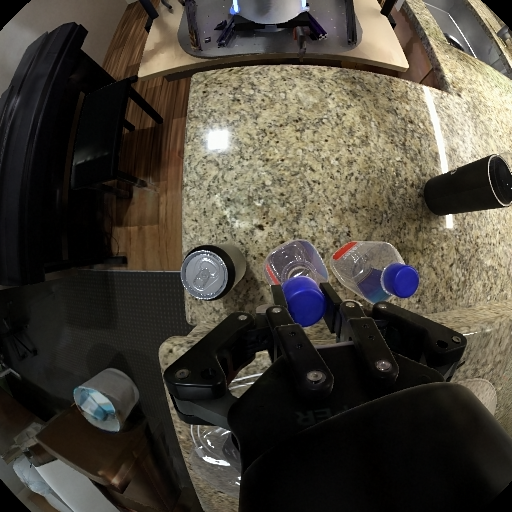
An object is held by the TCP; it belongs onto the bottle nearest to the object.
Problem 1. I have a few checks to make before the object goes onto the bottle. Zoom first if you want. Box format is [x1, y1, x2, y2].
[250, 250, 350, 350]
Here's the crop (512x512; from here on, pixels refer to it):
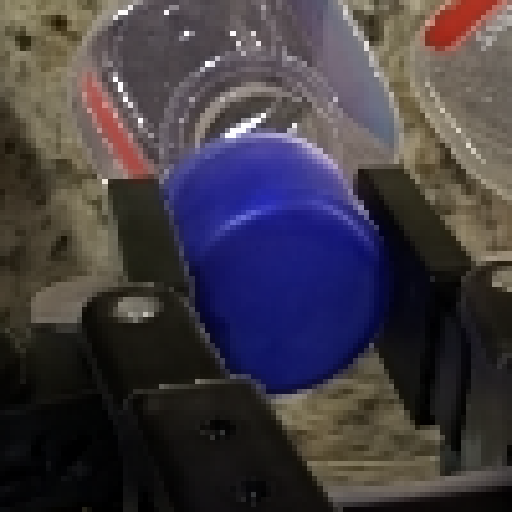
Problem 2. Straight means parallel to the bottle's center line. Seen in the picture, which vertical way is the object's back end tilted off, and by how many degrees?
Down, 11°
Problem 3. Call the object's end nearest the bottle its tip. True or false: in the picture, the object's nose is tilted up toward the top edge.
True
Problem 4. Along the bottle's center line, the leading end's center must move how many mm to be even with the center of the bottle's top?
Unclear when looking along the axis: probably 4 to 24 mm. A look from the side would settle it.
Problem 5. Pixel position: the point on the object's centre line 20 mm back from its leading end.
(279, 294)
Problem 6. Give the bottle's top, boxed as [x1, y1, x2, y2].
[186, 82, 342, 237]
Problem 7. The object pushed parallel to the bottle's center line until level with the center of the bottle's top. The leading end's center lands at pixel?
(239, 200)
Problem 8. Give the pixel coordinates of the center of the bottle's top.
(264, 161)
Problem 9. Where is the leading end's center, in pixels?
(252, 230)
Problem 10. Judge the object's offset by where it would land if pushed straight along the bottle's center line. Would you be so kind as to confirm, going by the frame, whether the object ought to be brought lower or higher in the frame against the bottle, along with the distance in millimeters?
Higher, 6.4 mm
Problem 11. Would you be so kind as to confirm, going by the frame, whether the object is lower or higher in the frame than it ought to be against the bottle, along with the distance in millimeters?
Lower, 6.4 mm
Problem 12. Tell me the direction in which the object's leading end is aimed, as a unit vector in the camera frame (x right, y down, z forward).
[-0.01, -0.26, 0.97]
